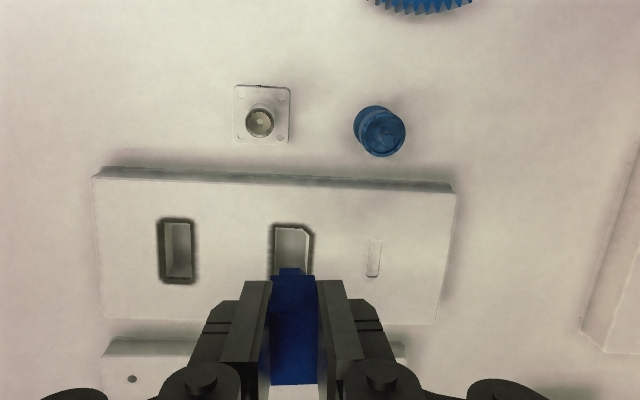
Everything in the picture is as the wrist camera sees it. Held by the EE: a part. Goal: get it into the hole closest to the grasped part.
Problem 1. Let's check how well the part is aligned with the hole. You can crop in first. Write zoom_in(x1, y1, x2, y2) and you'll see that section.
zoom_in(180, 180, 380, 380)
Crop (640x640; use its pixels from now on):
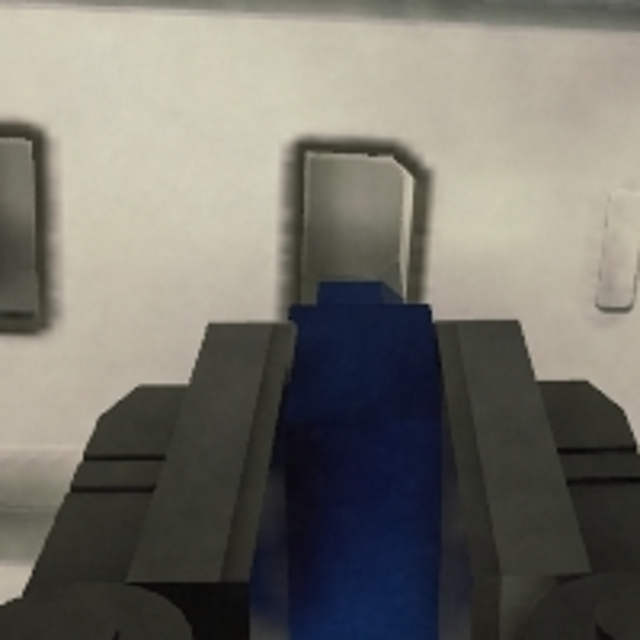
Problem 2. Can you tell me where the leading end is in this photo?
(362, 361)
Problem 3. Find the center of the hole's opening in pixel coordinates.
(356, 243)
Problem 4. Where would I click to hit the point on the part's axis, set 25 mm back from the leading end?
(365, 537)
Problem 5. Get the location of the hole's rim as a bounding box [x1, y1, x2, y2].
[299, 152, 414, 328]
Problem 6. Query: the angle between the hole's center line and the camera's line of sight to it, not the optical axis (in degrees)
26°
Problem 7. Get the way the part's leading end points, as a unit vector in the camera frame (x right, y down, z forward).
[-0.07, -0.32, 0.95]
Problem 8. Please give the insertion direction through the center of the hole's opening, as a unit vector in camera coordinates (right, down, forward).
[-0.08, -0.32, 0.94]
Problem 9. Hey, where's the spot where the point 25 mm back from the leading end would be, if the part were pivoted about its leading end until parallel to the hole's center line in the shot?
(369, 537)
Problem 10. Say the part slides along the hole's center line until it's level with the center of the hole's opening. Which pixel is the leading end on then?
(359, 265)
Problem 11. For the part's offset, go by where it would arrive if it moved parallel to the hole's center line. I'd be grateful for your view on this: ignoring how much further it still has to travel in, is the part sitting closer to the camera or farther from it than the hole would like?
farther
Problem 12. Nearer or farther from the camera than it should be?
farther
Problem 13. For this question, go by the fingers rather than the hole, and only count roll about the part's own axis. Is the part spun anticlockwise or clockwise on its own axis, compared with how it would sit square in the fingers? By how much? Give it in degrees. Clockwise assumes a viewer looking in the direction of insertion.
anticlockwise, 1°
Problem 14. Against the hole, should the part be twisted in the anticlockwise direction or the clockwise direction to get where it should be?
clockwise
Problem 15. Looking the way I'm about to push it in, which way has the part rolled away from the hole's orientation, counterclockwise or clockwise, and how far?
Counterclockwise, 4°.
